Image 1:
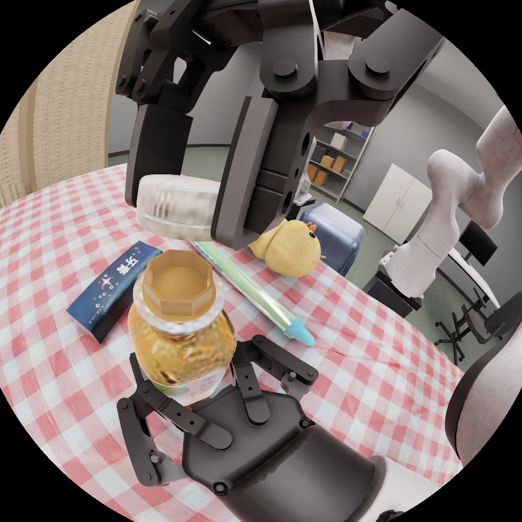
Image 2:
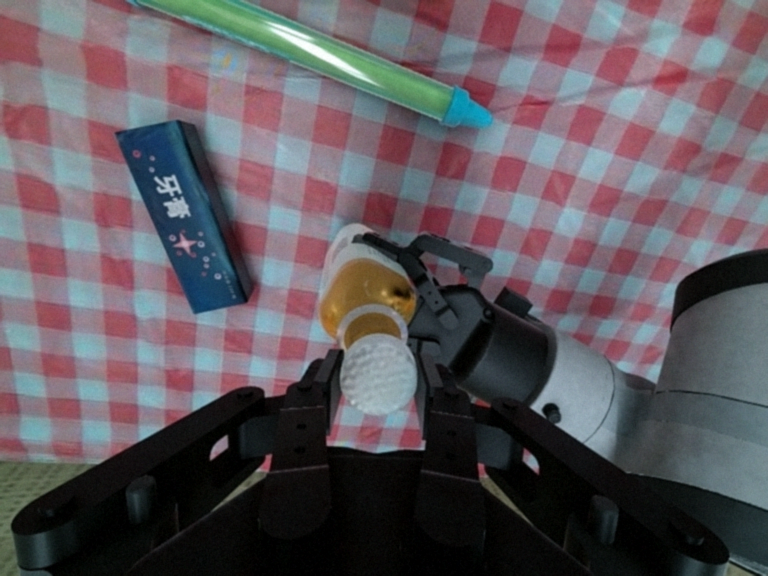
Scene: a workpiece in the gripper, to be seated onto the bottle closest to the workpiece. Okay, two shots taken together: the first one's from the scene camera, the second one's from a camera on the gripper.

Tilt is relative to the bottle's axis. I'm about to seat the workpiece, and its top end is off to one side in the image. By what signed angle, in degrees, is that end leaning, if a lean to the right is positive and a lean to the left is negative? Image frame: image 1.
3°

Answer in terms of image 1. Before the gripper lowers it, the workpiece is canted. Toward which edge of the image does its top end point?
Right

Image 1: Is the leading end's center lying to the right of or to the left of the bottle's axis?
right

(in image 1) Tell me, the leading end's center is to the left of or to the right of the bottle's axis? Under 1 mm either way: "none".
right

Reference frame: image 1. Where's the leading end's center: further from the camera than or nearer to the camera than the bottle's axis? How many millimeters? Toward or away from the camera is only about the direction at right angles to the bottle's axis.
further, 3 mm

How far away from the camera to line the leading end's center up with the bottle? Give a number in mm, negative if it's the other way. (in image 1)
-3

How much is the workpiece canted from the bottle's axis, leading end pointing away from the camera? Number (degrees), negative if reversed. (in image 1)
-15
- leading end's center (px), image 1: [187, 220]
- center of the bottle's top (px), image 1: [178, 273]
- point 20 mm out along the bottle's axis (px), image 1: [180, 232]
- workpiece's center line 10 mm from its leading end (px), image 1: [192, 191]
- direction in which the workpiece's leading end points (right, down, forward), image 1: [-0.26, 0.87, 0.41]
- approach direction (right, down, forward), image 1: [-0.29, 0.72, 0.63]
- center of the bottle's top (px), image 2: [374, 347]
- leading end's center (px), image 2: [379, 368]
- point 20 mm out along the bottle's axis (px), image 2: [378, 370]
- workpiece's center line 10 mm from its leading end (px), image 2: [378, 377]
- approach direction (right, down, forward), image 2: [-0.12, -0.39, 0.91]
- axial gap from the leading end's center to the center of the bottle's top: 23 mm
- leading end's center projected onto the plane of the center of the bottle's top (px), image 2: [374, 342]
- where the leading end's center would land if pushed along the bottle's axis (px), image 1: [184, 268]

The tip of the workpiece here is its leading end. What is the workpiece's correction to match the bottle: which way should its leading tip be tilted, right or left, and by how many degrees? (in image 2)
Left, 5 degrees

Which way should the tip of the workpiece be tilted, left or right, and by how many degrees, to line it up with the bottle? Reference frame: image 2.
Left, 5 degrees
